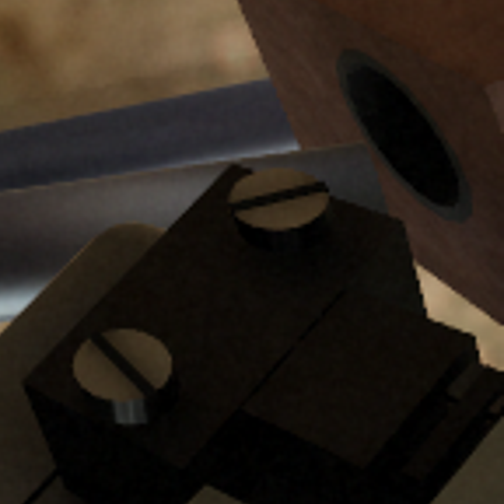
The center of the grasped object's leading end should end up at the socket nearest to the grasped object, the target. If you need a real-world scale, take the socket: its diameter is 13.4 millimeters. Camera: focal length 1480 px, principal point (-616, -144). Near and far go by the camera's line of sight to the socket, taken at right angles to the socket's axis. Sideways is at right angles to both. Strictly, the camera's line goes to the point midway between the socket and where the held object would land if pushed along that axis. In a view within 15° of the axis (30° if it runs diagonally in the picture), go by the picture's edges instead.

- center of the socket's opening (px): (401, 134)
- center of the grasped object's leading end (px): (385, 206)
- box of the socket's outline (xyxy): [347, 63, 459, 208]
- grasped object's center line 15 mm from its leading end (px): (193, 230)
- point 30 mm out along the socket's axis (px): (74, 275)
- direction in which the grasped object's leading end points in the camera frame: [0.85, -0.25, -0.47]
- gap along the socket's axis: 4 mm
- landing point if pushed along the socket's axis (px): (432, 186)
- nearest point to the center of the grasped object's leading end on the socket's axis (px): (353, 154)
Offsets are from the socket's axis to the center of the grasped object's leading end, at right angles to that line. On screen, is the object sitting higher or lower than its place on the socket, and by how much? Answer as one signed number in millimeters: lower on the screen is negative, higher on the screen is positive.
-5 mm
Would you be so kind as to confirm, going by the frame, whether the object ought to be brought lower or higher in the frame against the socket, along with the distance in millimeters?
Higher, 5 mm
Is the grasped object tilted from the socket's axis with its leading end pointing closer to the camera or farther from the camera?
closer
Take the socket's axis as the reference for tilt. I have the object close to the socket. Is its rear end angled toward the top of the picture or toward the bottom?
Top
